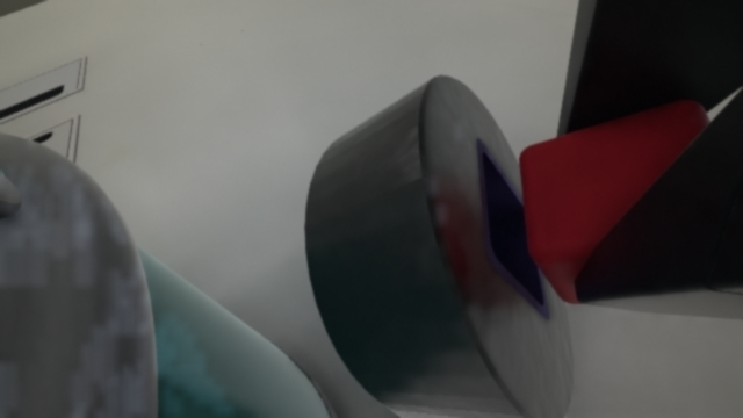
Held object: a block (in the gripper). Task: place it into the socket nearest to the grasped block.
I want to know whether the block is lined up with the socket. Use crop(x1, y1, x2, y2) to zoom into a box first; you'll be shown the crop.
crop(380, 60, 730, 410)
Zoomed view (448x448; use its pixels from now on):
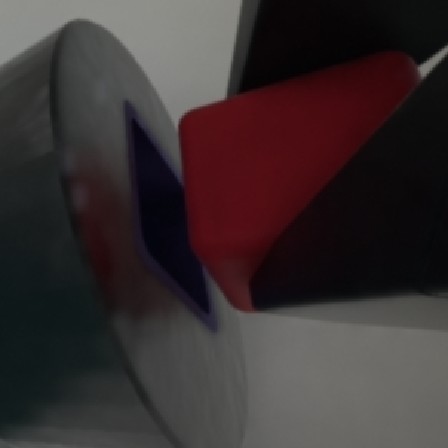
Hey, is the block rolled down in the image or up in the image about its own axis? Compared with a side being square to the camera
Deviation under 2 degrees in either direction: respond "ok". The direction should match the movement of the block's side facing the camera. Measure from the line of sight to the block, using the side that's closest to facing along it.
Up
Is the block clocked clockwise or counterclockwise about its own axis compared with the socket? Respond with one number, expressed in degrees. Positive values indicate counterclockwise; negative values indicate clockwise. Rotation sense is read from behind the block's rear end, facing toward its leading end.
3
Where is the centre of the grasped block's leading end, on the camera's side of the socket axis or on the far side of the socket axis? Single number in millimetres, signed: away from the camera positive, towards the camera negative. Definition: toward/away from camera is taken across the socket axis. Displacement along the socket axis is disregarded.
-1.4
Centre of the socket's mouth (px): (171, 215)
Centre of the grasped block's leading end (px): (202, 215)
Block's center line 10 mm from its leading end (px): (277, 203)
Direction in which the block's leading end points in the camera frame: [-0.78, 0.21, 0.59]
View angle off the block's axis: 81 degrees
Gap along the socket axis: 5.0 mm
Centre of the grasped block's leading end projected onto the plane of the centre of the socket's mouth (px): (171, 222)
